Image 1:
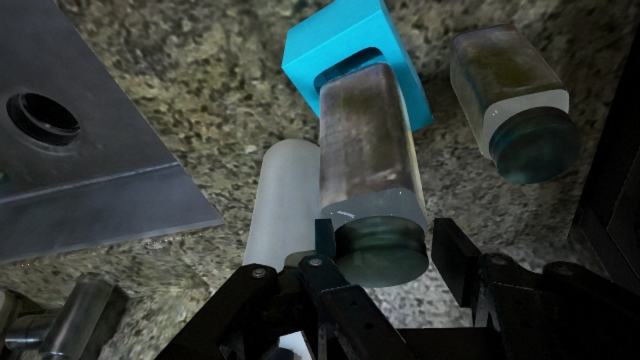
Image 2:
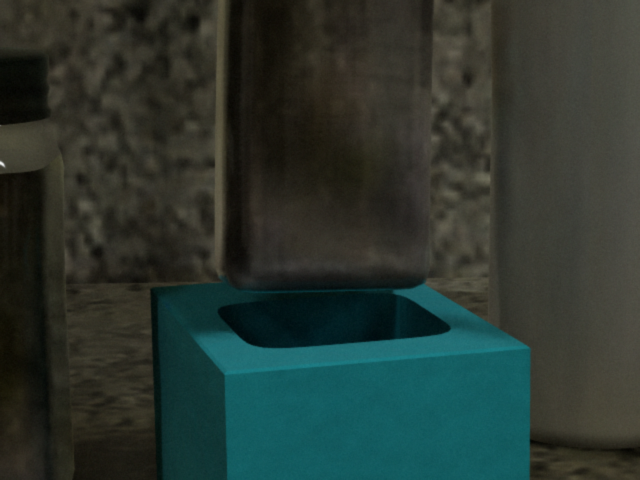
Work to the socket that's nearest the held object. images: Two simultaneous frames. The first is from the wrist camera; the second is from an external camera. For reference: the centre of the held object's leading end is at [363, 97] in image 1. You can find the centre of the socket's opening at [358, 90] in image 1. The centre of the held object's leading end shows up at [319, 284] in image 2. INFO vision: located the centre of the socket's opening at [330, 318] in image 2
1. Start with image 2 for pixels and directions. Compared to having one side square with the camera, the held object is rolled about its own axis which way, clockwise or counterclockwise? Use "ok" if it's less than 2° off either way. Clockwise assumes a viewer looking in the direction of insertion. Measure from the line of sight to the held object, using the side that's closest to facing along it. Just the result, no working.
Counterclockwise
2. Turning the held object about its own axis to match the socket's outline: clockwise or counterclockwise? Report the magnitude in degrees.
Counterclockwise, 6°
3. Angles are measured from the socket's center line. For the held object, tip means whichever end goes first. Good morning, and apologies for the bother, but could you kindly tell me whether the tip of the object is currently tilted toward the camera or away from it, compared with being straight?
Toward
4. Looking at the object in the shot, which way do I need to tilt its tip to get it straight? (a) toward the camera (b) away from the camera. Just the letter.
b
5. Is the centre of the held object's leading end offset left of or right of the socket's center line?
Left
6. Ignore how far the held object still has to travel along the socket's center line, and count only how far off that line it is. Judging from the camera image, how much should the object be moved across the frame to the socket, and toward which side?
2.6 mm toward the right
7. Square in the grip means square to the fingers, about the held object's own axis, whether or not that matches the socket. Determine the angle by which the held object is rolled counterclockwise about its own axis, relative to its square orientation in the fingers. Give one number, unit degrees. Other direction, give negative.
+26
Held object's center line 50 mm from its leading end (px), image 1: [371, 156]
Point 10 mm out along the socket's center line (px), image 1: [359, 99]
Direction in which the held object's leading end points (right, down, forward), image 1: [-0.02, -0.80, 0.60]
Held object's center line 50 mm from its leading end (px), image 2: [316, 69]
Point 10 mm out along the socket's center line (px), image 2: [330, 277]
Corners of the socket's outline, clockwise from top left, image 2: [208, 305], [397, 290], [464, 333], [253, 351]
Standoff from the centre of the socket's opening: 8.2 mm
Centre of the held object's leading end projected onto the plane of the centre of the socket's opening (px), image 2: [319, 318]
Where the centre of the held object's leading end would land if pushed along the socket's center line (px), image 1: [362, 90]
